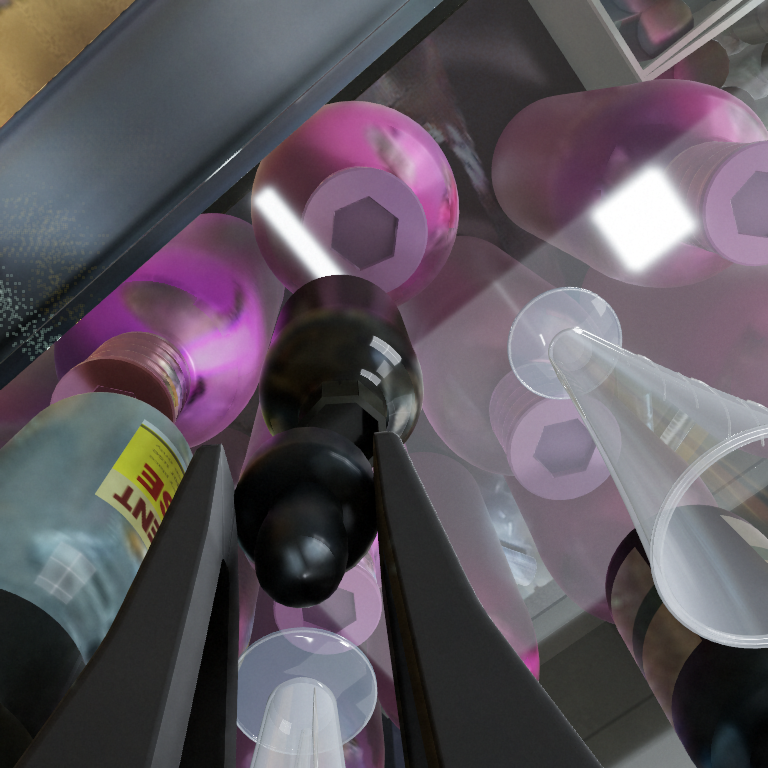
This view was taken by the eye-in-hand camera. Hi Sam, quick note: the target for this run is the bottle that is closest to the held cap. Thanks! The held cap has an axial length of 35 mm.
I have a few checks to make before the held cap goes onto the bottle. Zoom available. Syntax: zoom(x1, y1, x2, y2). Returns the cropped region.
zoom(70, 300, 510, 740)
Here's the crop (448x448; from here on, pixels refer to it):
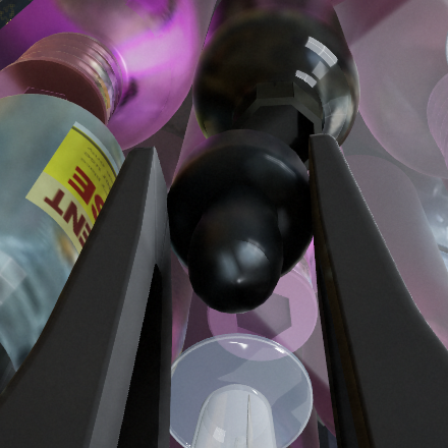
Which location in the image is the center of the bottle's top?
[277, 139]
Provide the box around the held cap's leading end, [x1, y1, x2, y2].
[173, 127, 312, 261]
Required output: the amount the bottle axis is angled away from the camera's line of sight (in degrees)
22 degrees
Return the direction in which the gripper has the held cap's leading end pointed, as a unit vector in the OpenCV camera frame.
[-0.06, -0.16, 0.99]
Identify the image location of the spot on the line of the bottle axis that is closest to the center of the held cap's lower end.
[278, 182]
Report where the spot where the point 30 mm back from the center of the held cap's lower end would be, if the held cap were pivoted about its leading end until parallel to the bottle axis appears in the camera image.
[235, 301]
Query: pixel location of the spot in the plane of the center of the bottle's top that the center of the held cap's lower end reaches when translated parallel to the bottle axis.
[246, 151]
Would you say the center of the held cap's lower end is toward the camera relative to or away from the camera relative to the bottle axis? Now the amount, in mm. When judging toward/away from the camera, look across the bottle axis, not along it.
away, 2.4 mm
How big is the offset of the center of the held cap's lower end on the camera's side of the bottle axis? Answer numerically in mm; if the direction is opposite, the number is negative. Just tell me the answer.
-2.4
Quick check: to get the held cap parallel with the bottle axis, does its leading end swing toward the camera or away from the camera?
toward
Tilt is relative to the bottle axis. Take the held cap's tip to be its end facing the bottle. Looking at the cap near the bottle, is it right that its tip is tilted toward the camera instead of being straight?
No
